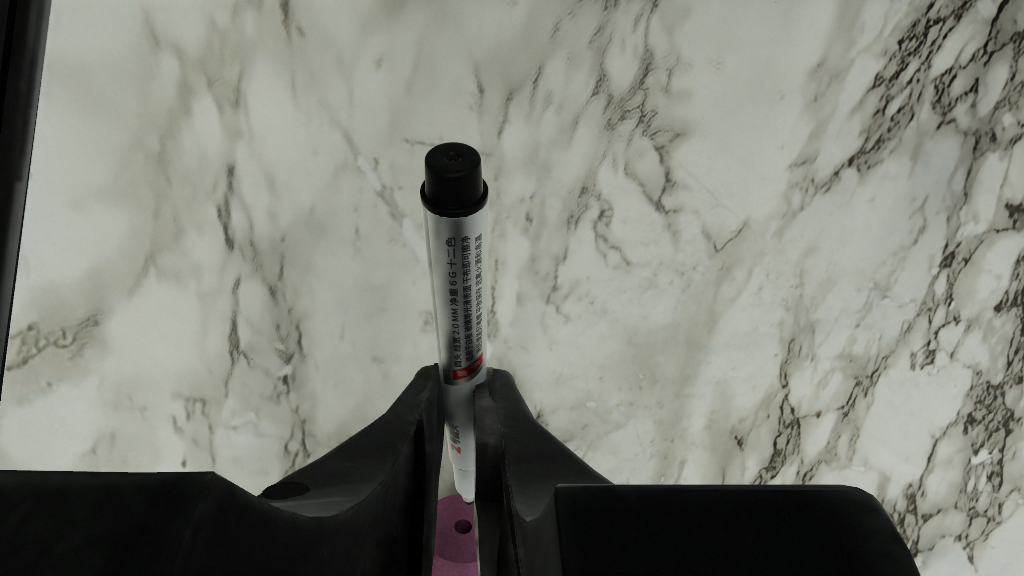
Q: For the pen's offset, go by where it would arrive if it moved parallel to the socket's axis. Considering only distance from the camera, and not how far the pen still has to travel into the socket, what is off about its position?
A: It is too close to the camera
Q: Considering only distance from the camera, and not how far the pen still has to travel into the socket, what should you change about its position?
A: Move it farther from the camera
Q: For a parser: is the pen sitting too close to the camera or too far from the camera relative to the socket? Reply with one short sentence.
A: It is too close to the camera.
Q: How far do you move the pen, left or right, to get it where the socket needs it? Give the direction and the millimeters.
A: 1 mm left
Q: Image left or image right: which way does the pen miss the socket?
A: Image right
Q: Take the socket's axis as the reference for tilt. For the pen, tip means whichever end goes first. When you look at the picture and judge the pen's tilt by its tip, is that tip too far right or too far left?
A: The tip is too far right.
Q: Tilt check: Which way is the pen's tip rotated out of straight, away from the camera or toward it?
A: The tip is rotated 20° away from the camera.
